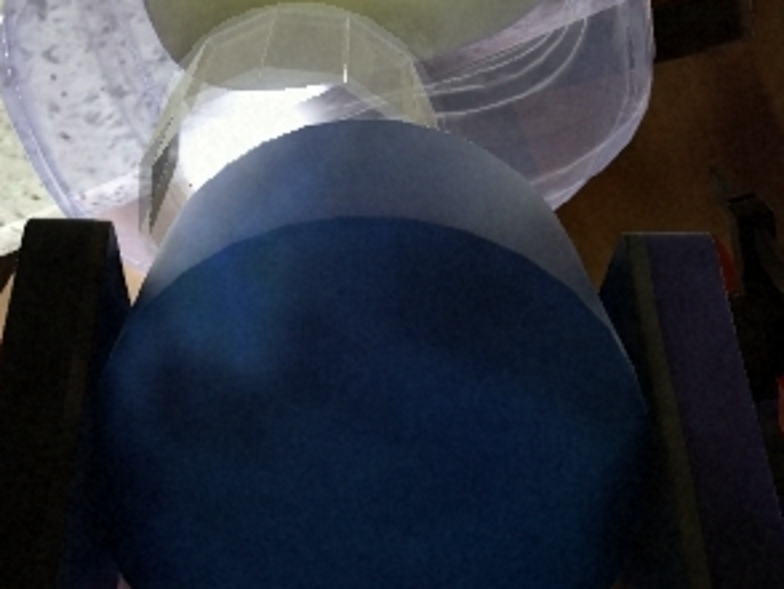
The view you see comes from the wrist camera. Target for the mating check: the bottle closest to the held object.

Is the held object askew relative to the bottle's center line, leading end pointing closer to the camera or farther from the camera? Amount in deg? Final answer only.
6.4° farther

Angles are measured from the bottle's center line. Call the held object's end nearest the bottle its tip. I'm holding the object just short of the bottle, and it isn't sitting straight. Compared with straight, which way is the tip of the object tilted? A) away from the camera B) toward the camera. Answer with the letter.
A

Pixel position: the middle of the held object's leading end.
[363, 325]

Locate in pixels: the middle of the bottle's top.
[290, 214]

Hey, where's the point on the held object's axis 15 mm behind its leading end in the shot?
[364, 407]

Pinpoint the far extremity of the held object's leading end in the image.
[348, 506]

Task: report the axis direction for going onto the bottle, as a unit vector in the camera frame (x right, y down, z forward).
[0.07, -0.46, 0.88]

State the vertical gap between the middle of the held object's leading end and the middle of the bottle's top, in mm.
22.7
